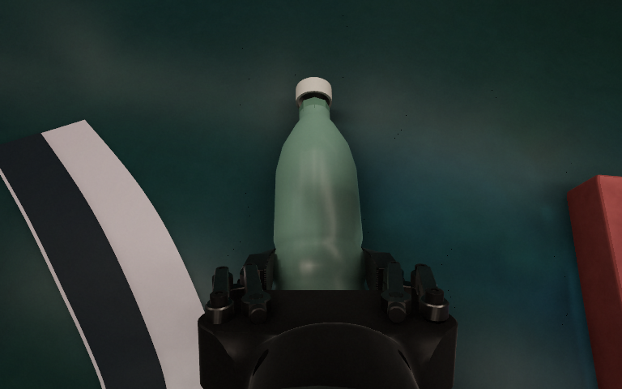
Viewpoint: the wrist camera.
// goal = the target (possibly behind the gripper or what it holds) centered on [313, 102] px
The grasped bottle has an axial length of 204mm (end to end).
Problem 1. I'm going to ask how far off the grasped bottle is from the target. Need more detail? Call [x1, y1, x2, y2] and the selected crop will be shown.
[250, 60, 400, 210]
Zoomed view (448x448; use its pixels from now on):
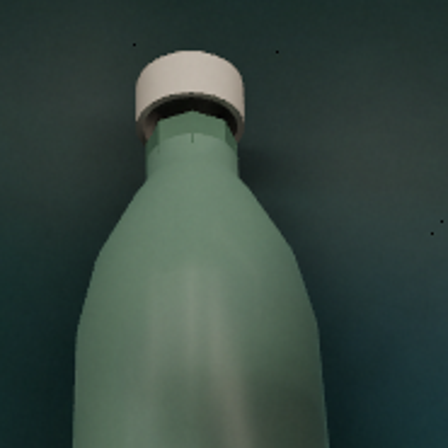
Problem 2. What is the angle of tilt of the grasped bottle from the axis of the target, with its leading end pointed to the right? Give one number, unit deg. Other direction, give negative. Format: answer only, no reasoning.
-1
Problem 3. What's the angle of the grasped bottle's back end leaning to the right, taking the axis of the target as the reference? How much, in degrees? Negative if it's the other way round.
1
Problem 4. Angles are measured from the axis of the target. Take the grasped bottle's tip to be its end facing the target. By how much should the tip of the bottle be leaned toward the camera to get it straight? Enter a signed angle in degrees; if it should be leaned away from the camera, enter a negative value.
5°
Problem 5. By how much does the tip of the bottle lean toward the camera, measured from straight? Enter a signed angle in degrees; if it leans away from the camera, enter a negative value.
-5°
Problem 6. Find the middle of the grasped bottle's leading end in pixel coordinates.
(191, 143)
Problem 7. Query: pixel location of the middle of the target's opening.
(190, 128)
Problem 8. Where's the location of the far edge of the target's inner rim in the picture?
(190, 157)
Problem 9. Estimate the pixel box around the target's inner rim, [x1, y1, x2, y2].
[143, 97, 237, 156]
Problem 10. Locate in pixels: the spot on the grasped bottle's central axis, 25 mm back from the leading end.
(193, 215)
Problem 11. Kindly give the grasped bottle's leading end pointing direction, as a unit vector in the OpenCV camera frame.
[-0.02, -0.89, 0.46]
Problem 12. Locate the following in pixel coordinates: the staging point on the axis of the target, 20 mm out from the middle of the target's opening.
(191, 188)
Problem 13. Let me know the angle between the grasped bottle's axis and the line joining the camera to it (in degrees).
48 degrees
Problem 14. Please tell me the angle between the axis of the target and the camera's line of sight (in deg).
52 degrees
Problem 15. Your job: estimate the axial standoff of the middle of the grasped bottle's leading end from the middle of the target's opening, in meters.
0.0047 m
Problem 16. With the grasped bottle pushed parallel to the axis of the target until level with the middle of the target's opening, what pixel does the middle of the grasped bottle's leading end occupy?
(191, 129)
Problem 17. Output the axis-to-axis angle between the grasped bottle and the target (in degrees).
5 degrees
